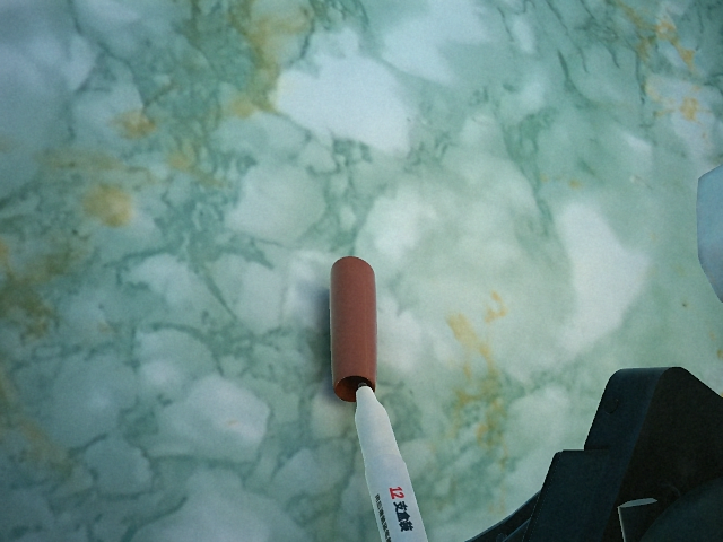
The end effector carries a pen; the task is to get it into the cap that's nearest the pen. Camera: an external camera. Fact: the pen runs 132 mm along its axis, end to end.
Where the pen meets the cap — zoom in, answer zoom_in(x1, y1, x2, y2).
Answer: zoom_in(290, 330, 440, 480)
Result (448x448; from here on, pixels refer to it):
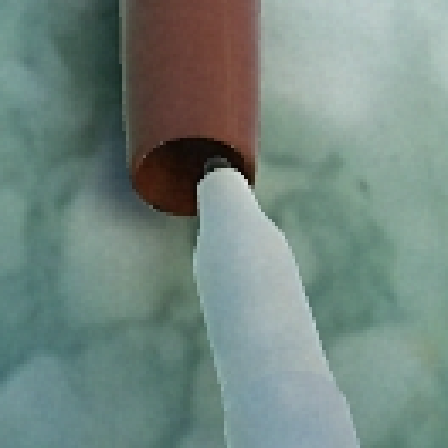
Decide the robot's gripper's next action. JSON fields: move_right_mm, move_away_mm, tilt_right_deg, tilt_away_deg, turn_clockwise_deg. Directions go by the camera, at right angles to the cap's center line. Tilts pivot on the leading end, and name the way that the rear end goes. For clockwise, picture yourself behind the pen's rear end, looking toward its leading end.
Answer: {"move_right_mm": -1.8, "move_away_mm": 4.6, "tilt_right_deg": -9, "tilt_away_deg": 8, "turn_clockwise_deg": 0}
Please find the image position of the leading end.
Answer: [214, 160]
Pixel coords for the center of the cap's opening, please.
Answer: [192, 176]
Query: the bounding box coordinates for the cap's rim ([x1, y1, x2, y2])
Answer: [136, 138, 248, 214]
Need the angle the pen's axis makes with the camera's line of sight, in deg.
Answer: 40 deg
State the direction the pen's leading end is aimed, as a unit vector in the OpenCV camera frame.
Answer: [-0.17, -0.58, 0.79]
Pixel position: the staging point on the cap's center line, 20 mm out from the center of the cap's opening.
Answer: [195, 355]
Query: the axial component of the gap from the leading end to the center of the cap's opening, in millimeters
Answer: 2.5 mm
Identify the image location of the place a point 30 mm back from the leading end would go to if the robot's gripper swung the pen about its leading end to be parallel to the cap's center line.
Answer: [219, 435]
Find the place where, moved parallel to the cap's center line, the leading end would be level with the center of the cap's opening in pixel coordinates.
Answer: [214, 138]
